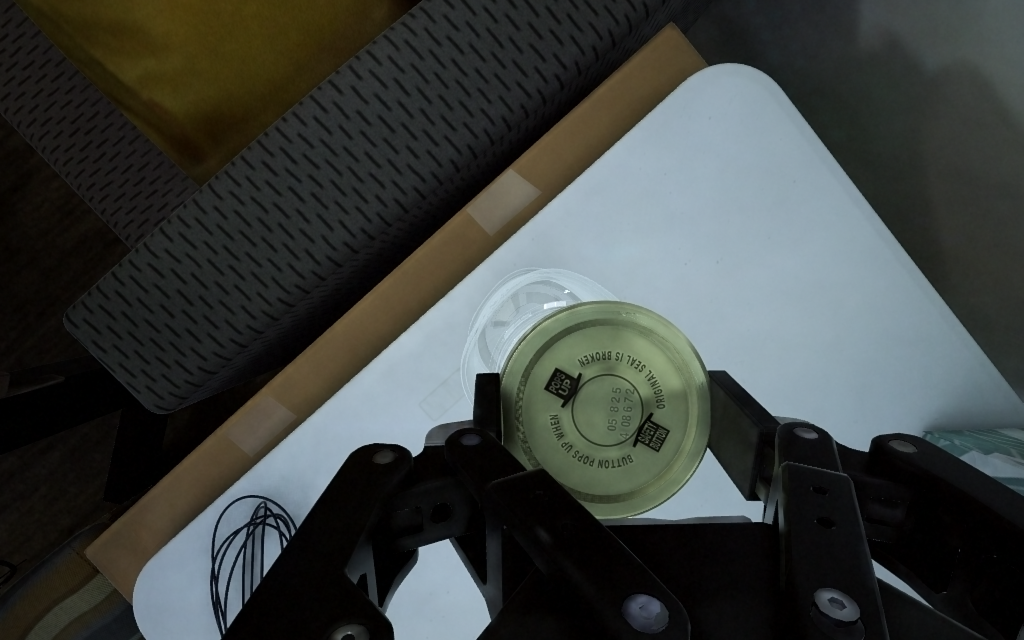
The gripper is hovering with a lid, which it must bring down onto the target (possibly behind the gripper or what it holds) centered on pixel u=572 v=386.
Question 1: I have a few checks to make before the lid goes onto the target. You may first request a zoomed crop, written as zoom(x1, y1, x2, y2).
zoom(420, 290, 760, 630)
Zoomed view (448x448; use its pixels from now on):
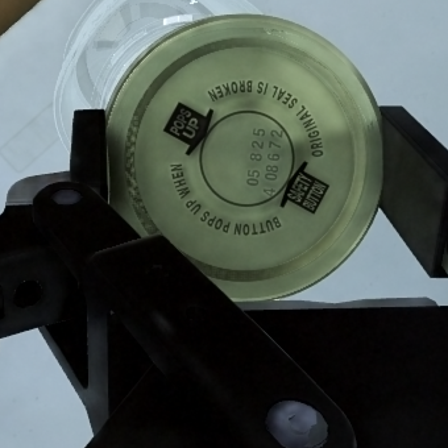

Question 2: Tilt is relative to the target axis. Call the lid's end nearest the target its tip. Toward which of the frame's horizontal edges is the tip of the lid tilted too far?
Toward the bottom edge

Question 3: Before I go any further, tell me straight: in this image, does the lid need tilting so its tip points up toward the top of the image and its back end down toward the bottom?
Yes

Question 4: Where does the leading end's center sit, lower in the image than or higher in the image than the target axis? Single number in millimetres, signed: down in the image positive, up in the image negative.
-2

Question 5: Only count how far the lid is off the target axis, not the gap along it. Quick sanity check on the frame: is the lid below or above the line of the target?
Above
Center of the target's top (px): (200, 127)
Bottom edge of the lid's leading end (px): (236, 289)
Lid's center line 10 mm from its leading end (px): (245, 159)
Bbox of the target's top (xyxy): [98, 26, 300, 226]
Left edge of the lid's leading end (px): (98, 153)
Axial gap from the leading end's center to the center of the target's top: 35 mm
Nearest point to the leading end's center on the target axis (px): (223, 159)
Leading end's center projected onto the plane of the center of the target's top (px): (210, 121)
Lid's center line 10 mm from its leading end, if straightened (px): (245, 163)
